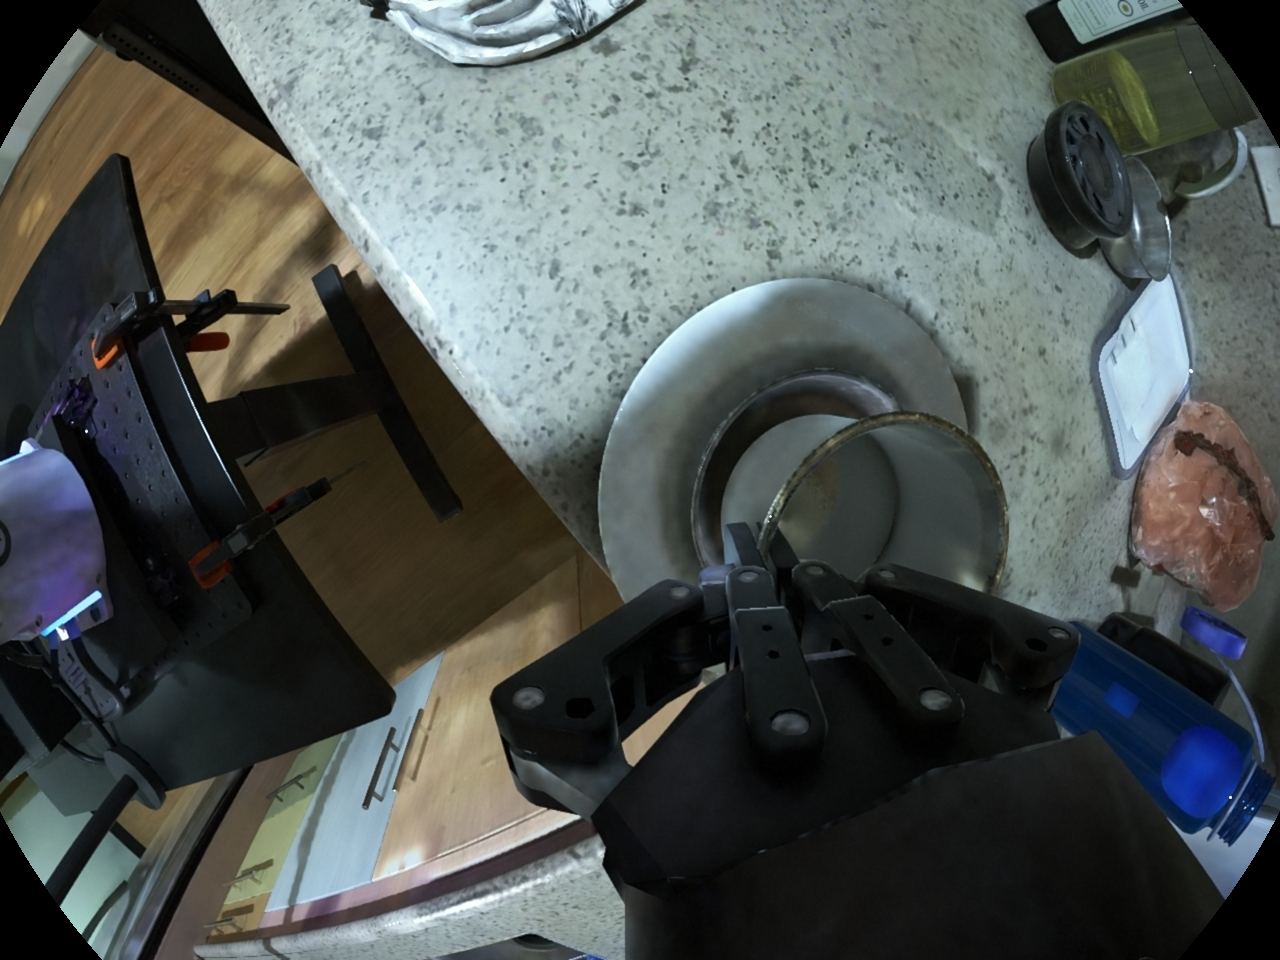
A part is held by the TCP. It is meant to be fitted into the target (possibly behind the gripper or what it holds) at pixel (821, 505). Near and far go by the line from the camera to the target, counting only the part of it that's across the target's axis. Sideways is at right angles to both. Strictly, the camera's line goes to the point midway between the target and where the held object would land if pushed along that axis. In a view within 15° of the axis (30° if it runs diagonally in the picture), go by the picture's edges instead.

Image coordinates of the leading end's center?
[815, 513]

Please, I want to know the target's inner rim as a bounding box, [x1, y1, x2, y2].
[696, 373, 921, 619]

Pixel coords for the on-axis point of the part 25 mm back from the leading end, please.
[835, 526]

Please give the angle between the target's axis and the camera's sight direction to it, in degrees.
33

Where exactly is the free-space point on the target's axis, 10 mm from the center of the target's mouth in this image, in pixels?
[831, 511]

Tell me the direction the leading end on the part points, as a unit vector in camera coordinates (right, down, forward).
[-0.03, -0.16, 0.99]

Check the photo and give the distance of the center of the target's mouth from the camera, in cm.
25.0 cm

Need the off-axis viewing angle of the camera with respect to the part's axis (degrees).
25

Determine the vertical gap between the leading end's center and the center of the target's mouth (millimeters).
10

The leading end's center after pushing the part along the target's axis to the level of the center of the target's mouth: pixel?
[806, 507]

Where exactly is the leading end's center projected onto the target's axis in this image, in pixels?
[830, 510]

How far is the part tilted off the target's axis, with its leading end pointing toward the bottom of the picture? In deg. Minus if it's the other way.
1

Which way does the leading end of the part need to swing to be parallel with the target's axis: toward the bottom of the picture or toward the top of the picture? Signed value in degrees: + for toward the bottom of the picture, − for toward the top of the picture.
-1

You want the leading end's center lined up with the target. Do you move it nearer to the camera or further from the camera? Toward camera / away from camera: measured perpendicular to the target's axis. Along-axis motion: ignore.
further

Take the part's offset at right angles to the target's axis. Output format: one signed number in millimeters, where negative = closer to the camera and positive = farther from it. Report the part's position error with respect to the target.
-7

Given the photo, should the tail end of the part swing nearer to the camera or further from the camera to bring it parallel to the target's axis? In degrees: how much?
8° further

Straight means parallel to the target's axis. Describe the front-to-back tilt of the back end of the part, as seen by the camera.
Leaning toward the camera
